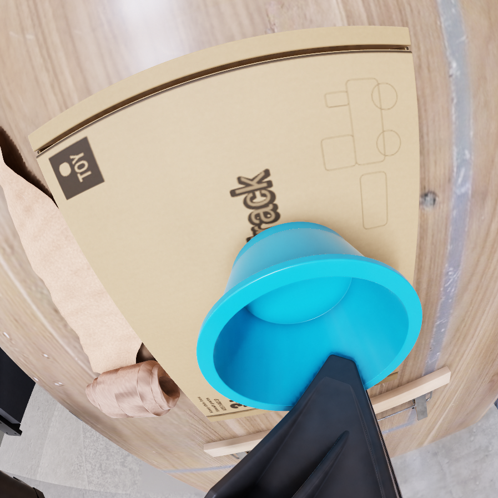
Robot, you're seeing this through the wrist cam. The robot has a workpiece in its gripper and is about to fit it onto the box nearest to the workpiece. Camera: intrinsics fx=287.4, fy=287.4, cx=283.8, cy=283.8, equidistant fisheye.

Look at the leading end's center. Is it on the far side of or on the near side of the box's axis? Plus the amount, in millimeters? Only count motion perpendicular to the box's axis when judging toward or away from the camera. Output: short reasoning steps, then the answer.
Leading end at (294,278), box at (270,300)
Gap along the axis ≈ 1.3 mm
Pushed straight on, it lands at (294,276)
Its miss has a component of 18.5 px to the near side
Scale that way ≈ 1.75 px/mm
Offset = 18.5 / 1.75 = 10.6 mm
Final answer: 10.6 mm to the near side
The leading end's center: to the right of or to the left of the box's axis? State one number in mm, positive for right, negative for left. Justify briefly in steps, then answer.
Leading end at (294,278), box at (270,300)
Gap along the axis ≈ 1.3 mm
Pushed straight on, it lands at (294,276)
Its miss has a component of 27.7 px right
Scale that way ≈ 2.25 px/mm
Offset = 27.7 / 2.25 = 12.3 mm
Final answer: 12.3
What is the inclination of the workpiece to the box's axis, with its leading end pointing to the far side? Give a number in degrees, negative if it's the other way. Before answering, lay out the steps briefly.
Leading end at (294,278)
30 mm back along its center line: (308,329)
If it were straight, that would be at (308,328)
The difference has a component of 1.0 px to the far side
At about 1.9 px/mm, that's 1.0 / 1.9 = 0.5 mm
Its back end leans asin(0.5 / 30) = 1° that way, so its leading end points to the near side
Final answer: -1
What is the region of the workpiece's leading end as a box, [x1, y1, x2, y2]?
[230, 221, 354, 323]
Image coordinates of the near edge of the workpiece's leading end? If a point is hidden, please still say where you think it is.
(284,222)
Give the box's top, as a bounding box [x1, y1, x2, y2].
[33, 49, 413, 417]
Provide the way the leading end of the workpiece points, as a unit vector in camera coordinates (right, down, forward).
[-0.14, -0.62, 0.78]
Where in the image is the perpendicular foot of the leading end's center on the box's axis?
(271,302)
